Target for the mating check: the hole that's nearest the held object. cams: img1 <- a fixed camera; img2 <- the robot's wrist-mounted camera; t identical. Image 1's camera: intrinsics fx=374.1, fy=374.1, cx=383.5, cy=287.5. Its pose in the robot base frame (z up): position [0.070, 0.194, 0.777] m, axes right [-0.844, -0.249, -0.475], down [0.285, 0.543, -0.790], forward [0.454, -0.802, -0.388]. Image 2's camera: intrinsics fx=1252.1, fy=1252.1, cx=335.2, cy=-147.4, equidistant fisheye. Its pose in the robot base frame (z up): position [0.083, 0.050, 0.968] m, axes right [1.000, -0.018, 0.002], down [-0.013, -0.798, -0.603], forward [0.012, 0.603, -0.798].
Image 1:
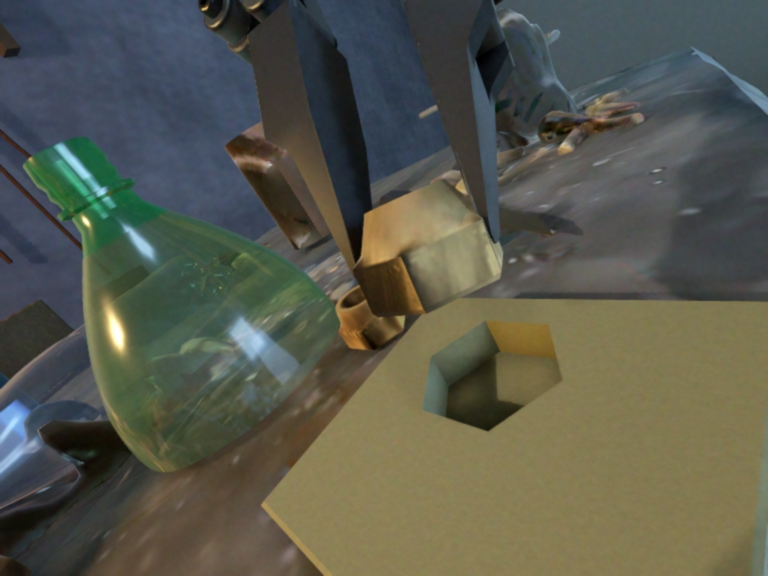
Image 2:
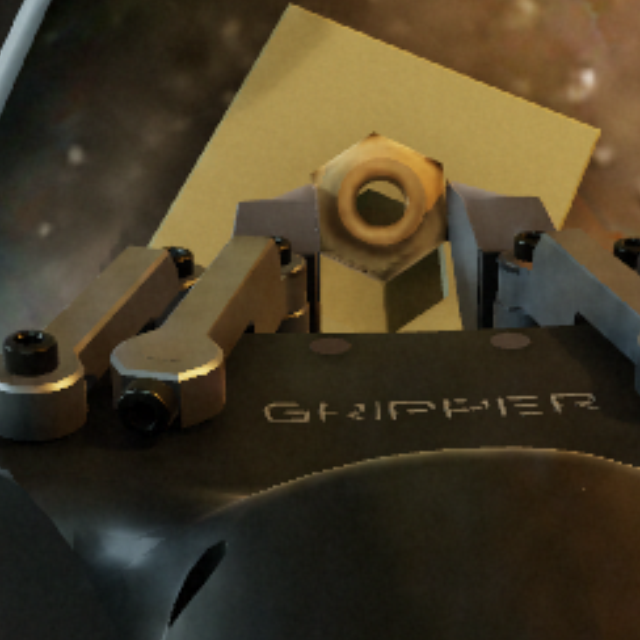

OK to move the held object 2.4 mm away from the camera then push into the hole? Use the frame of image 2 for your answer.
No. That move goes the wrong way. Tilt the held object's tail end 14 degrees away from the camera, pivoting on its leading end. Shift the held object 2.4 mm toward the camera. Then guide it straight in.
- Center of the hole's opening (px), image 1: [486, 366]
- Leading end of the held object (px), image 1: [441, 287]
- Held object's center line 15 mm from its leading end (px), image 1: [410, 213]
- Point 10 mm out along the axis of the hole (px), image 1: [468, 332]
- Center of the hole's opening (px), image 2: [375, 263]
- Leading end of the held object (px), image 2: [377, 212]
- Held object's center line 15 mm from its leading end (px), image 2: [381, 203]
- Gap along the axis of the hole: 23.6 mm
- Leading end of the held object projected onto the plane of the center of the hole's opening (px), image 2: [373, 252]
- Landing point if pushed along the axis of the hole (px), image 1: [487, 374]
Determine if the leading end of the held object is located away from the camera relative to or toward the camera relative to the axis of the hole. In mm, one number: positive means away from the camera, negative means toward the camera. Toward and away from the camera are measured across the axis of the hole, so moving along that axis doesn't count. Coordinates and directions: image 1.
-2.4
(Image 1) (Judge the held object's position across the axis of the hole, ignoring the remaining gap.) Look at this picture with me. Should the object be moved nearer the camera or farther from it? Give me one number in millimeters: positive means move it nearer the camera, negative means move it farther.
-2.4 mm
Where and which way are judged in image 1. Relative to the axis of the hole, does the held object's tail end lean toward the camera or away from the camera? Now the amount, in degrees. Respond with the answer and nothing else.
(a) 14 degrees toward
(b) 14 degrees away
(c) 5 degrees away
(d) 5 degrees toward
b
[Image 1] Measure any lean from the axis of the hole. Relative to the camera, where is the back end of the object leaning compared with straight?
Away from the camera
